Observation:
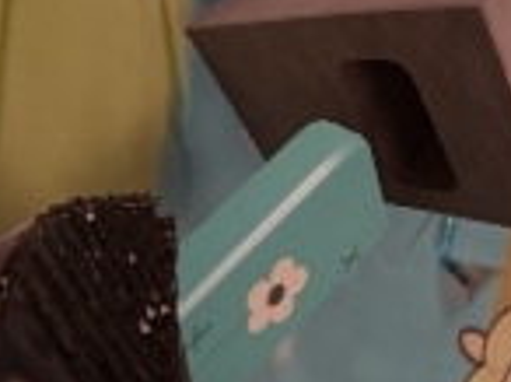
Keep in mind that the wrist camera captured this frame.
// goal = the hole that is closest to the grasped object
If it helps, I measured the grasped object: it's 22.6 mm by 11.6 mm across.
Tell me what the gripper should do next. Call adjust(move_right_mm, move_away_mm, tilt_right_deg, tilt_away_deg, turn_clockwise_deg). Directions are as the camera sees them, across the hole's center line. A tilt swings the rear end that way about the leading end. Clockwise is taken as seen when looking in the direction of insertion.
adjust(-0.1, -0.2, 2, -2, -16)
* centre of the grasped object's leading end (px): (357, 171)
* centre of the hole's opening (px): (398, 127)
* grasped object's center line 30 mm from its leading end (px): (231, 297)
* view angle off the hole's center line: 55°
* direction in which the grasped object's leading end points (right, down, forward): [0.68, -0.70, 0.23]
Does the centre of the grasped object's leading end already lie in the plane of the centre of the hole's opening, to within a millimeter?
no
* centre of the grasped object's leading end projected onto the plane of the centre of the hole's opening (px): (398, 128)
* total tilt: 3°
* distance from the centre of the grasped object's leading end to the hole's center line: 0.2 mm
